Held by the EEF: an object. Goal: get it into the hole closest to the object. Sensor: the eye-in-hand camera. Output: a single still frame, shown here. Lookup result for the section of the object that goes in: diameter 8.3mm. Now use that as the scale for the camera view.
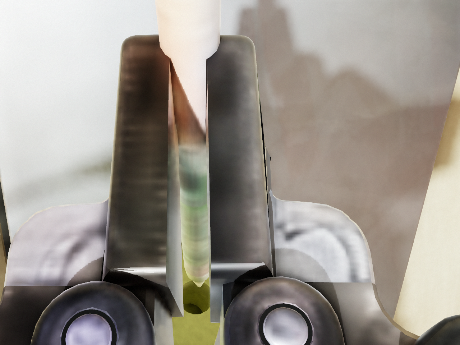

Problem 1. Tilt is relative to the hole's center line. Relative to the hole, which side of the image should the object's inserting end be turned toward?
Left
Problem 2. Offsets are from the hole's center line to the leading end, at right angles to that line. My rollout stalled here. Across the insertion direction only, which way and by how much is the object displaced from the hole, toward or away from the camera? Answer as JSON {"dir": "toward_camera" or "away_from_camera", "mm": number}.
{"dir": "toward_camera", "mm": 8}
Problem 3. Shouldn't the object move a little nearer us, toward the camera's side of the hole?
No
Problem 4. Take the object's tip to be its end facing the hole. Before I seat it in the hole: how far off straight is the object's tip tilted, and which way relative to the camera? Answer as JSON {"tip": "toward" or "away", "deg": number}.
{"tip": "away", "deg": 3}
